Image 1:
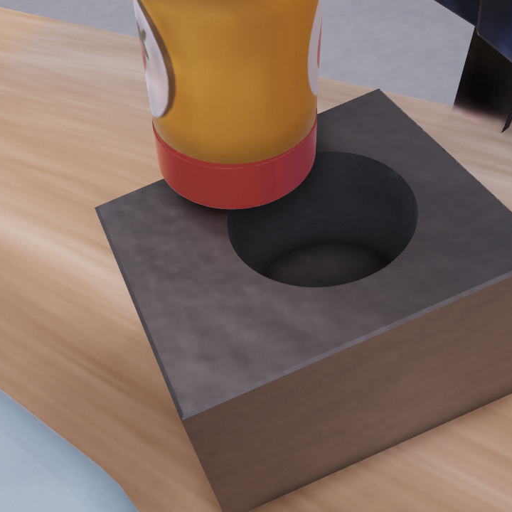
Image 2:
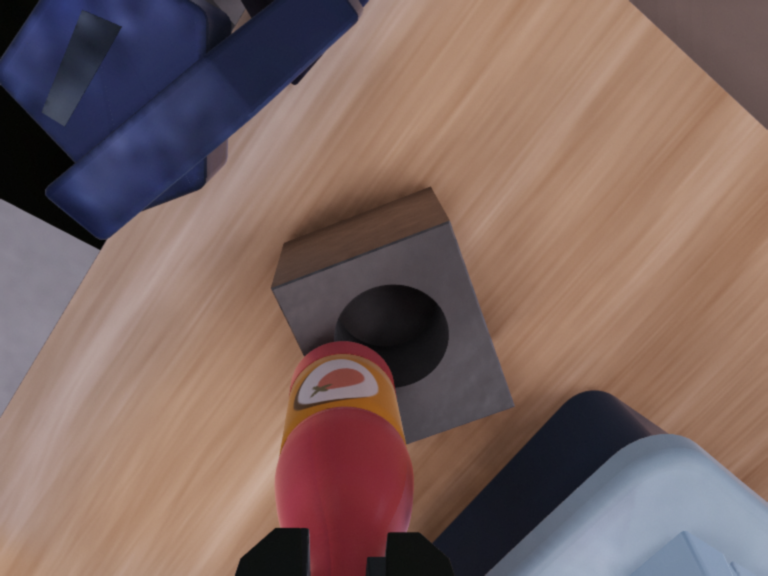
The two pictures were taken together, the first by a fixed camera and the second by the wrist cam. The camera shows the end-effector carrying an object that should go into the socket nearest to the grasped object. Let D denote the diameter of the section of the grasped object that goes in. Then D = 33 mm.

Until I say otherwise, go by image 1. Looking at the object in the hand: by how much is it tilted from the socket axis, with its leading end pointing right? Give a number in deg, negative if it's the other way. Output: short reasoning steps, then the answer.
Leading end at [236, 157]
30 mm back along its center line: [228, 32]
If it were straight, that would be at [209, 34]
The difference has a component of 19.3 px right
At about 5.57 px/mm, that's 19.3 / 5.57 = 3.5 mm
Its rear end leans asin(3.5 / 30) = 7° that way, so its leading end points left
Answer: -7

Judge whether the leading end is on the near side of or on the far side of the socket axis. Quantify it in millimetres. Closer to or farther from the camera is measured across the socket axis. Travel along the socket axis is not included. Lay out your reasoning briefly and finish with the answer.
Image 1: leading end at [236, 157], socket at [319, 213]
Image 2: leading end at [342, 387], socket at [391, 338]
Let g be the gap along the axis, d the offset away from image 1's camera, and s the offset to the right in image 1
s ≈ -14.7 mm
In image 1 it looks 13.8 mm out along the axis: 0.69 g + 0.72 d + 0.05 s = 13.8
In image 2 it looks -18.0 mm across the axis (right is positive): -0.99 d + 0.11 s = -18.0
Solving: g = 3.8 mm, d = 16.5 mm
Answer: 16.5 mm to the far side

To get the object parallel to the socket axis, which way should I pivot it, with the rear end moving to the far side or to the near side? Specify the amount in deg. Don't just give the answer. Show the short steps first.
If it were straight, the object would be seen about 50° from end-on
It's seen about 49° from end-on
Its rear end leans 50 - 49 = 1° to the near side, so its leading end points to the far side
Answer: 1° to the far side
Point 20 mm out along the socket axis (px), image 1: [310, 135]
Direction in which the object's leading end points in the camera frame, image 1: [0.12, 0.65, 0.75]
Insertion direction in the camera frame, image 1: [0.24, 0.65, 0.73]
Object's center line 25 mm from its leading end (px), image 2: [343, 424]
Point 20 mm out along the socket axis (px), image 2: [396, 368]
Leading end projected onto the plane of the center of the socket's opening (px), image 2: [342, 381]
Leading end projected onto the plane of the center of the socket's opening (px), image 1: [238, 171]

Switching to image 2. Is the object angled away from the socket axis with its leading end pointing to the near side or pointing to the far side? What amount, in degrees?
7° to the far side

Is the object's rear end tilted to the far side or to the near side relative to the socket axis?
Near side

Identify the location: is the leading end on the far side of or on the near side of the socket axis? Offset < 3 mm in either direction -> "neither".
Far side
